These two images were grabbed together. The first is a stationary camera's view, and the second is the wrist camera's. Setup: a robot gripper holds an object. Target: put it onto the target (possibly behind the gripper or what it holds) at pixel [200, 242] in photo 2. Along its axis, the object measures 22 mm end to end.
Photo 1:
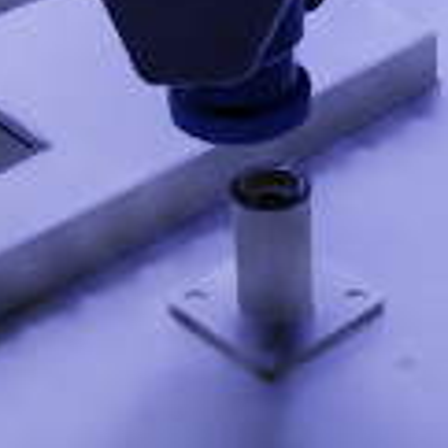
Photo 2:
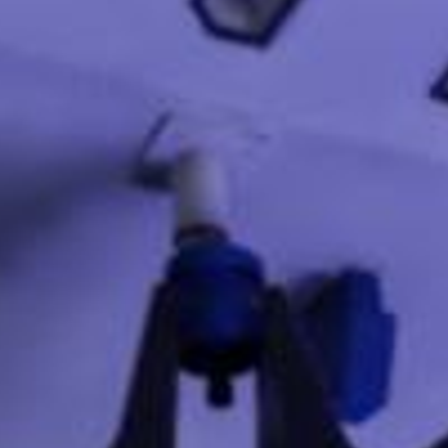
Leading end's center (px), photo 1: x=241, y=109
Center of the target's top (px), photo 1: x=270, y=184
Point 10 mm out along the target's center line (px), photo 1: x=266, y=100
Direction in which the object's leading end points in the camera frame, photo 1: [0.07, 0.91, 0.42]
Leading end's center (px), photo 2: x=213, y=268
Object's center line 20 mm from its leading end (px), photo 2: x=217, y=390
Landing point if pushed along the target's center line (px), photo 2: x=211, y=228
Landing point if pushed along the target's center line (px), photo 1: x=244, y=168
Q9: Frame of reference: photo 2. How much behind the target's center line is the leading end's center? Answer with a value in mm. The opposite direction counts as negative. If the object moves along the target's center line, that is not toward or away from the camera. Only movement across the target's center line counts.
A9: -3.7
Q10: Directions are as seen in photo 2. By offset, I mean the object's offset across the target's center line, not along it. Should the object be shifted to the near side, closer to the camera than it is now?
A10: No
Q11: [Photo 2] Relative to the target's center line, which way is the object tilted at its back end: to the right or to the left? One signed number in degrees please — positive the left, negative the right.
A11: 1
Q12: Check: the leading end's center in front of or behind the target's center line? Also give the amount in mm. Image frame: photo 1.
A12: Behind, 3.2 mm
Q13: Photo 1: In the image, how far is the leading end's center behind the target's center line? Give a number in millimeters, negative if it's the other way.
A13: 3.2
